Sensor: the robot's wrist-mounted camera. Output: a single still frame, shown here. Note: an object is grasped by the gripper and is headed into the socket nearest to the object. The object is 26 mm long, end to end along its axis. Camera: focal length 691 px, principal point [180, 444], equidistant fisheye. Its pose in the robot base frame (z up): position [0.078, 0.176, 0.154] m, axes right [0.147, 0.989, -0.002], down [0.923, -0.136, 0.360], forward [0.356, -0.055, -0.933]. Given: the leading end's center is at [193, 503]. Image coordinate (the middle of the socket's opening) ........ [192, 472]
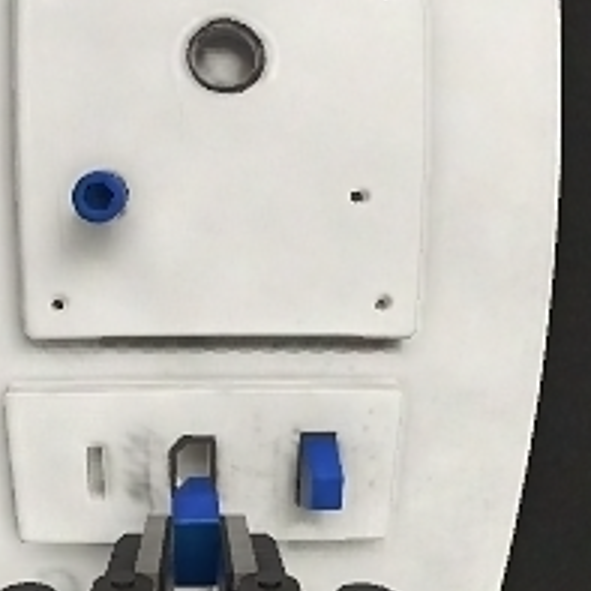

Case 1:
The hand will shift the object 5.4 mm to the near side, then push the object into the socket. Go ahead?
Not yet. Tilt the object's tail end 5 deg to the near side, pivoting on its leading end. Then make that move, and push it straight in.

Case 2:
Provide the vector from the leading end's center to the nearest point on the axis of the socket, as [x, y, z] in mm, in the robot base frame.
[-5.4, 0.6, 0.0]

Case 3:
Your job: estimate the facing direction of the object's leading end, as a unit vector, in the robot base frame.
[-0.09, 0.00, -1.00]

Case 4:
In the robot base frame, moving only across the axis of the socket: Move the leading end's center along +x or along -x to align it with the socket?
-x

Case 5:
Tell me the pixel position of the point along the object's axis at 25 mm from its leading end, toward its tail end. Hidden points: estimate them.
[196, 554]

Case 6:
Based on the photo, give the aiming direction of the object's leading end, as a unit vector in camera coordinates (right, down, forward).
[-0.01, -0.44, 0.90]

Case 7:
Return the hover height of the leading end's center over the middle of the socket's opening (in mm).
9.9 mm

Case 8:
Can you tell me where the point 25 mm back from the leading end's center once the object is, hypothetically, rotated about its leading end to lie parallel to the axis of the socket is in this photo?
[195, 547]

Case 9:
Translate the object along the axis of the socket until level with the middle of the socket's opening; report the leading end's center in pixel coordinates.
[193, 489]

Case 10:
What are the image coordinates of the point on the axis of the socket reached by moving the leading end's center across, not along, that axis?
[193, 486]
